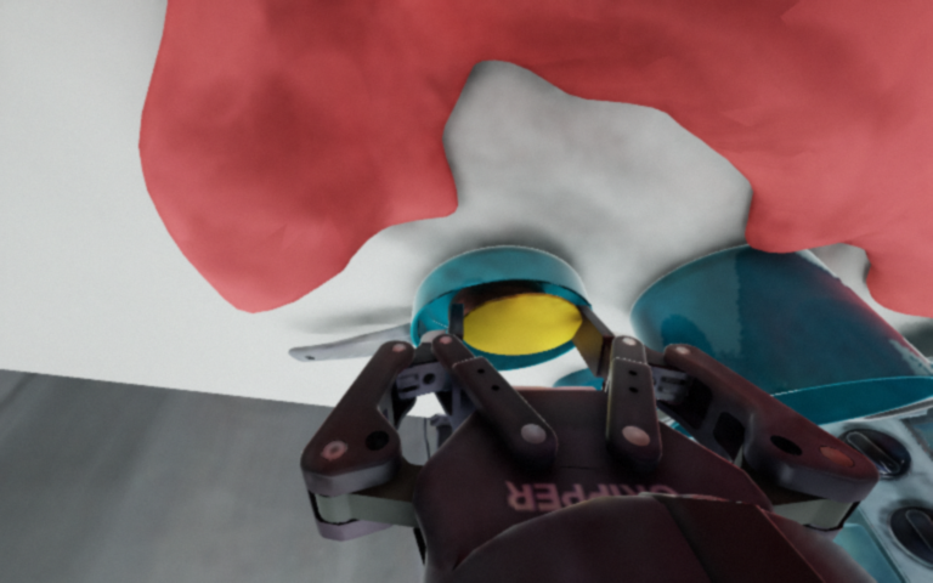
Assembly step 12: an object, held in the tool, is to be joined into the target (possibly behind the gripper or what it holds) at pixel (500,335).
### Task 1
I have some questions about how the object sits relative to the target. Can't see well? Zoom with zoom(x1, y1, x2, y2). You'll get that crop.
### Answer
zoom(330, 20, 840, 530)
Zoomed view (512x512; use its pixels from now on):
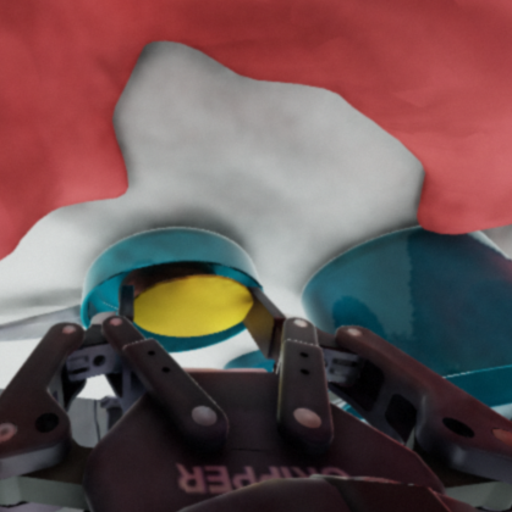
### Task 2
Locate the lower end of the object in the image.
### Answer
(189, 308)
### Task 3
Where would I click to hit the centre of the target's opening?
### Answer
(170, 317)
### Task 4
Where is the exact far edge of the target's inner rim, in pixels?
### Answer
(177, 350)
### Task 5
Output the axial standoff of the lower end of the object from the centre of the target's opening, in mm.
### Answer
8 mm
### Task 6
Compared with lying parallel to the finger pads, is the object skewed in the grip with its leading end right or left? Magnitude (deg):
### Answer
Unclear from this view: somewhere between 44° left and 15° right. I'd look again from closer, or from another side.
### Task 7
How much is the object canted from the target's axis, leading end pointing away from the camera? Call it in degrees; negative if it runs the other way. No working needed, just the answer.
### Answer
-1
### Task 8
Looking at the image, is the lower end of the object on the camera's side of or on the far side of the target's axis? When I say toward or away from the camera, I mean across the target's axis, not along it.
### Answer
camera's side
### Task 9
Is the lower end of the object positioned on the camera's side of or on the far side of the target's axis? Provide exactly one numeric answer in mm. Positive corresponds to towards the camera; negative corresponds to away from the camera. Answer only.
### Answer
22
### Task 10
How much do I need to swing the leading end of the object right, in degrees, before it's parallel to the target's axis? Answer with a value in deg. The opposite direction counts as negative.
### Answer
-2
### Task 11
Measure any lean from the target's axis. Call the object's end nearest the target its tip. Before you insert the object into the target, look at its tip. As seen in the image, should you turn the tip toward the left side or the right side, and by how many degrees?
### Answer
The left side, 2 degrees
